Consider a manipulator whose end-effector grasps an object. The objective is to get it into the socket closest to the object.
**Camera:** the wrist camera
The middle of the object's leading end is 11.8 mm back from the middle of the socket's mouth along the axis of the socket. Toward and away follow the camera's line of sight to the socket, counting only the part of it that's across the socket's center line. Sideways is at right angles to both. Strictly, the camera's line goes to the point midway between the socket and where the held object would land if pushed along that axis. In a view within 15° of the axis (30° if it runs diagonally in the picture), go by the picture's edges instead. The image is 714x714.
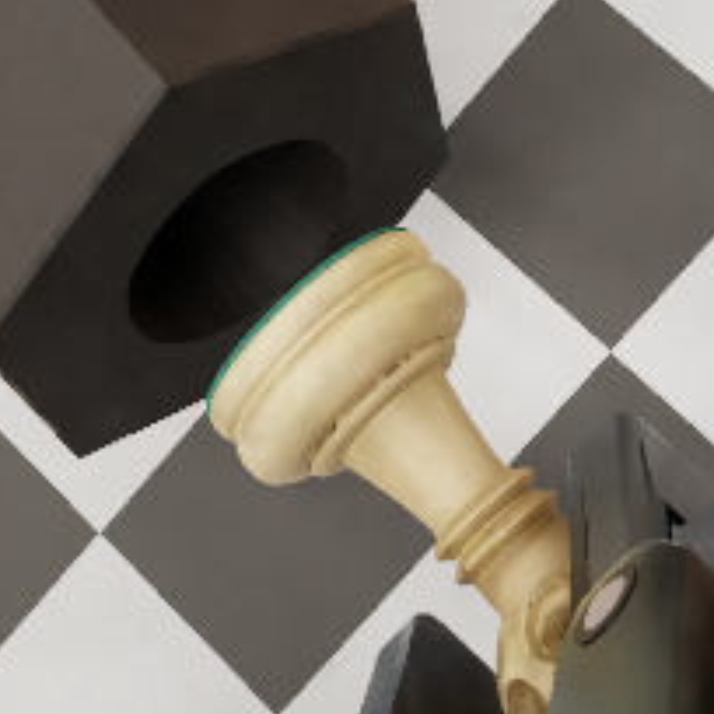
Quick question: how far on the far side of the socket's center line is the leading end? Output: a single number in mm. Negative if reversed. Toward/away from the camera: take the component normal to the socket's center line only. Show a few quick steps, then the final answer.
Leading end at [309, 319], socket at [244, 242]
Gap along the axis ≈ 11.8 mm
Pushed straight in, it lands at [241, 240]
Its miss has a component of 3.2 px closer to the camera
Scale that way ≈ 4.56 px/mm
Offset = 3.2 / 4.56 = 0.7 mm
Final answer: -0.7

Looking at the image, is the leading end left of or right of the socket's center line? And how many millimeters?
Left, 0.1 mm

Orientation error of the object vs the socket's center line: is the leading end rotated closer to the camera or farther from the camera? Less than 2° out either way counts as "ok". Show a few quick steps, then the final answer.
If it were straight, the object would be seen about 66° from end-on
It's seen about 75° from end-on
Its rear end leans 75 - 66 = 9° farther from the camera, so its leading end points closer to the camera
Final answer: Closer
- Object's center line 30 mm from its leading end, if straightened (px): [516, 560]
